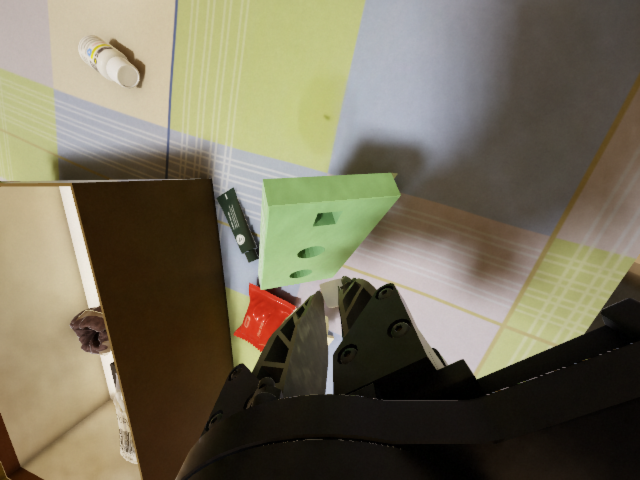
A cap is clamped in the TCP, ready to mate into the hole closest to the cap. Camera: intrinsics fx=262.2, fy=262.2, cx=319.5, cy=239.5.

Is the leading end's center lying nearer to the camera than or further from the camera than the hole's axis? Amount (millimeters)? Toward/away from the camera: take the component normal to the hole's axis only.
Nearer, 2.1 mm
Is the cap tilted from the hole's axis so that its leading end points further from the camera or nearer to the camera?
Nearer
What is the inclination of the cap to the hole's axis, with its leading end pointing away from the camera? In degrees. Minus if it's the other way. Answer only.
-7.8
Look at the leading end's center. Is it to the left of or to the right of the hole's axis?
Right
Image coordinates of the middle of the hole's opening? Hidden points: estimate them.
[311, 252]
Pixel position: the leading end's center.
[332, 281]
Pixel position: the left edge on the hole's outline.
[297, 256]
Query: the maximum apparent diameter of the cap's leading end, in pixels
27 px
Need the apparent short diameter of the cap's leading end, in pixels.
3 px
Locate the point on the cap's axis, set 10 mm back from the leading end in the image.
[336, 299]
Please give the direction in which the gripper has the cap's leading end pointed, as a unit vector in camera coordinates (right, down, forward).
[-0.24, -0.93, 0.26]
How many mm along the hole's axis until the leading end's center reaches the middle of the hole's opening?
21.4 mm
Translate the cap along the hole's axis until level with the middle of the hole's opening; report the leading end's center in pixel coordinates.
[323, 248]
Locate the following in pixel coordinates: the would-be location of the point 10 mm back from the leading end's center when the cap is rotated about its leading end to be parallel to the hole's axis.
[336, 298]
